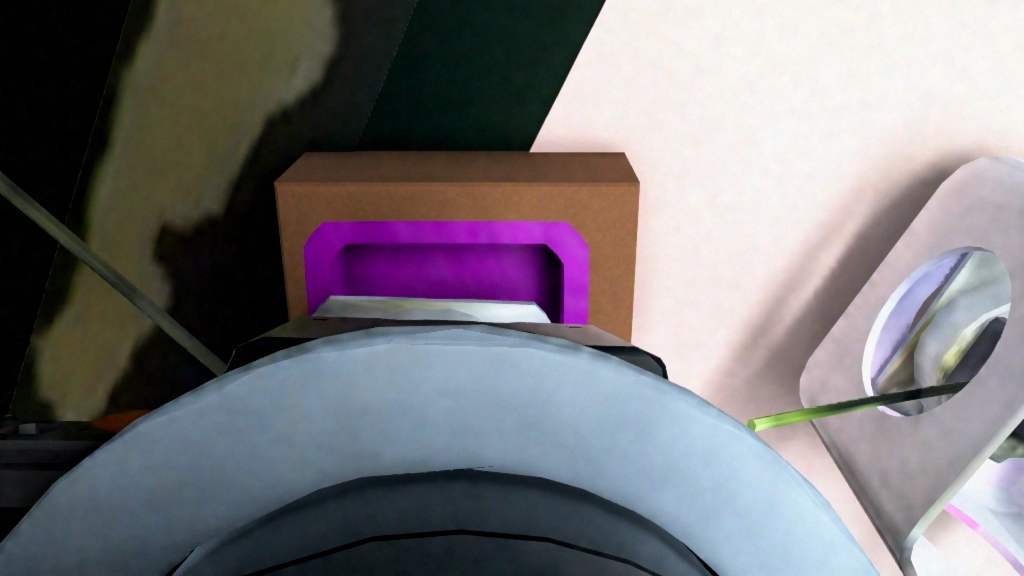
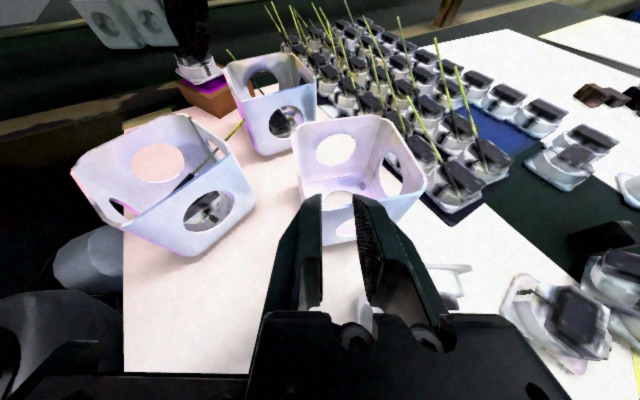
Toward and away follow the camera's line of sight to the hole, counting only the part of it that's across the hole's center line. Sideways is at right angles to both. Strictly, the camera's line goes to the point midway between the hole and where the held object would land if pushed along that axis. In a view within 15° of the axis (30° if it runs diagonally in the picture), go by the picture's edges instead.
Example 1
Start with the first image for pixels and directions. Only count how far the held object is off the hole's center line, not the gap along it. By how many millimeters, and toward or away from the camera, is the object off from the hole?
8.5 mm away from the camera.
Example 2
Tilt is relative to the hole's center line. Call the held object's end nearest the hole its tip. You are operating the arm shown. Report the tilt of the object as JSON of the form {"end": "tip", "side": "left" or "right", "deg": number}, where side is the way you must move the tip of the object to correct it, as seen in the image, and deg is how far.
{"end": "tip", "side": "right", "deg": 4}
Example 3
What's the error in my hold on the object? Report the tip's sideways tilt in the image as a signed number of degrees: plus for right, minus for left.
-4°
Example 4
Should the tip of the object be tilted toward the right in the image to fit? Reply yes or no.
yes
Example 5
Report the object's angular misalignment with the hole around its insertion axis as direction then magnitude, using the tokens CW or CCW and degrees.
CW 4
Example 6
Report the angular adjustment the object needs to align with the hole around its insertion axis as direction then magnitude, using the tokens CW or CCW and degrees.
CCW 4
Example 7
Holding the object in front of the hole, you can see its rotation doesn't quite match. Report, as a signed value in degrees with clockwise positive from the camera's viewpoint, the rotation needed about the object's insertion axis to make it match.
-4 degrees
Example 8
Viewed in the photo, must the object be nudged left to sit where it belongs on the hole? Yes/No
No
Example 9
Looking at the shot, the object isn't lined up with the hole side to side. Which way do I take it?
Right
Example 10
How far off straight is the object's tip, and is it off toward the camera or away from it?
2°, away from the camera
